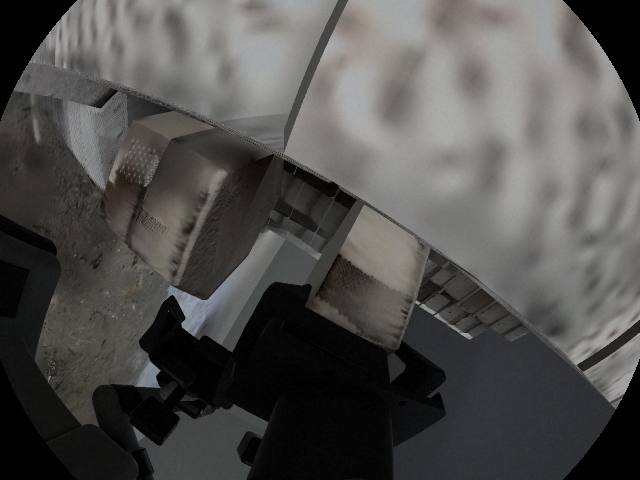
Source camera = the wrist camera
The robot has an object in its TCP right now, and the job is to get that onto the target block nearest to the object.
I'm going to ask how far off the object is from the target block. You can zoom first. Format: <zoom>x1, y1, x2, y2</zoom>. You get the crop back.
<zoom>20, 0, 410, 390</zoom>
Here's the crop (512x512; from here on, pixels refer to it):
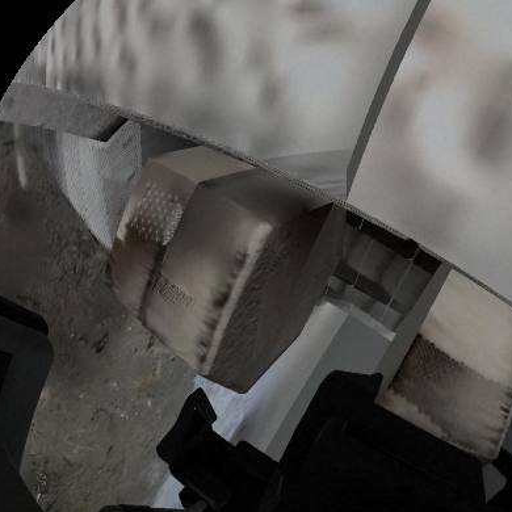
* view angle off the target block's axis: 71°
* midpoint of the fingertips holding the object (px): (426, 410)
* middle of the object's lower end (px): (387, 357)

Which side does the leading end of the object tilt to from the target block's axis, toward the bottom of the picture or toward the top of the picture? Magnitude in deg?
up, 1°

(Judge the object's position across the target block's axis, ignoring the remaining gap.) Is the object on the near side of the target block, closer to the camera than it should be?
Yes

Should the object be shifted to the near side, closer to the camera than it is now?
No
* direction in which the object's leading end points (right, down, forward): [-0.86, -0.52, 0.00]
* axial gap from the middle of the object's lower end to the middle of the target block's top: 102.1 mm

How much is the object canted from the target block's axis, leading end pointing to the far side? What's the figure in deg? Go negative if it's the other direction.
-1
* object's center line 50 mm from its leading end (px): (438, 386)
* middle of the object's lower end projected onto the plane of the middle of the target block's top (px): (286, 296)
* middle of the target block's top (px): (289, 300)
